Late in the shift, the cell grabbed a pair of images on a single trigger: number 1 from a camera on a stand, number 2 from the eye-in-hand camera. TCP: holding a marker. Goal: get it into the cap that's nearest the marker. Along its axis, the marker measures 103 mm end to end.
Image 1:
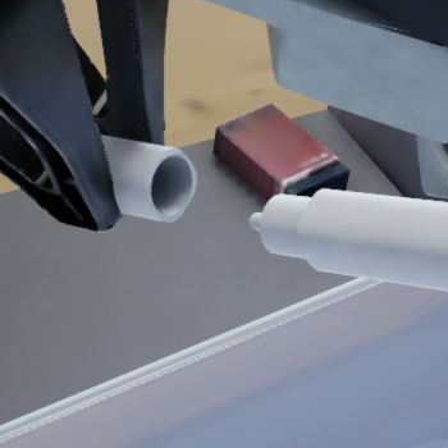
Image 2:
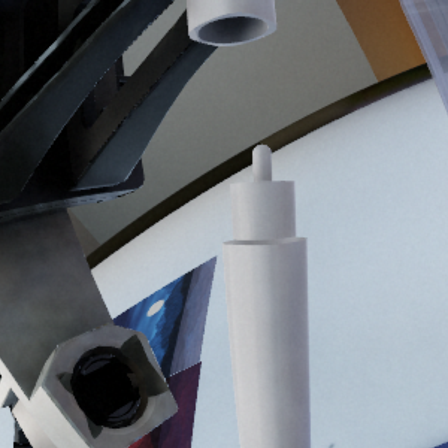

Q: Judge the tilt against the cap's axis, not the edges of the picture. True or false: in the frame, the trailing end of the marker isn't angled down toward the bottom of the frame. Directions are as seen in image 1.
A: True
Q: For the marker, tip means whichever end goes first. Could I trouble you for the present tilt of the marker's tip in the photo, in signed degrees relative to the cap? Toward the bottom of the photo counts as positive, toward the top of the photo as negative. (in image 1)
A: +3.3°
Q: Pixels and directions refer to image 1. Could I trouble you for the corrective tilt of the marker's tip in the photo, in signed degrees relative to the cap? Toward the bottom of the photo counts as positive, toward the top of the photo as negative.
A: -3.3°
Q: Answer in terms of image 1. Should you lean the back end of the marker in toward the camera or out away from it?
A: away
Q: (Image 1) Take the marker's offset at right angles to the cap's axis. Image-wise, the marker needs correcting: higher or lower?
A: Higher
